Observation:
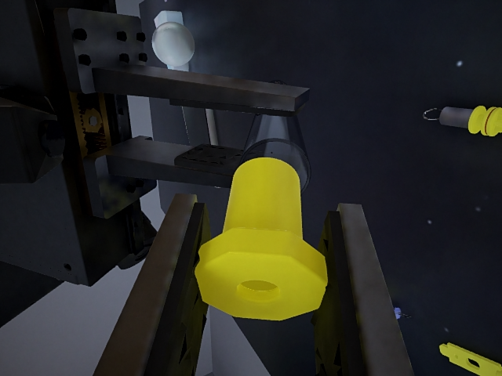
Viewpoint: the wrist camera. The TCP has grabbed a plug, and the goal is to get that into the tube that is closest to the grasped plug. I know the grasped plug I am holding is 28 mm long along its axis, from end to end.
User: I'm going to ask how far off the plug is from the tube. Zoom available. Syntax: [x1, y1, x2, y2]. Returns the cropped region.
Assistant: [130, 110, 360, 340]
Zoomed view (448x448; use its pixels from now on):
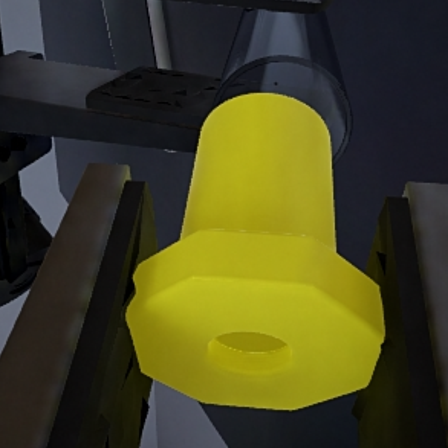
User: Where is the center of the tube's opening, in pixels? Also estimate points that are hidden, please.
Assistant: x=280, y=125
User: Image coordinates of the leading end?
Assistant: x=265, y=141
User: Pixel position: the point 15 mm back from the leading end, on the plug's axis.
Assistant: x=258, y=237
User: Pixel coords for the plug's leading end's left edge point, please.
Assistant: x=200, y=137
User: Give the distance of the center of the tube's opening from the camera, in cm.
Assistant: 8.3 cm
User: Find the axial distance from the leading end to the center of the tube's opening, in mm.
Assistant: 6
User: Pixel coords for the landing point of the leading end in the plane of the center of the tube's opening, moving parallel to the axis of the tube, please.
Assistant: x=266, y=123
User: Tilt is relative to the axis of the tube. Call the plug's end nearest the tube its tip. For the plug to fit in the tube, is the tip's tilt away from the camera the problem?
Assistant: No
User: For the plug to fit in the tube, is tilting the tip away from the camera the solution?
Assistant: Yes
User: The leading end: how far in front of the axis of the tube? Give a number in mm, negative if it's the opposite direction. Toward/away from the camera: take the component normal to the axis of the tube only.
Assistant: 0
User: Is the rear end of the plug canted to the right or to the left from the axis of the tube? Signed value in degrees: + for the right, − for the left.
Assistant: 0
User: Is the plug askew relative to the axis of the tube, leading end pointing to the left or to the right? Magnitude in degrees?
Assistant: 0 degrees
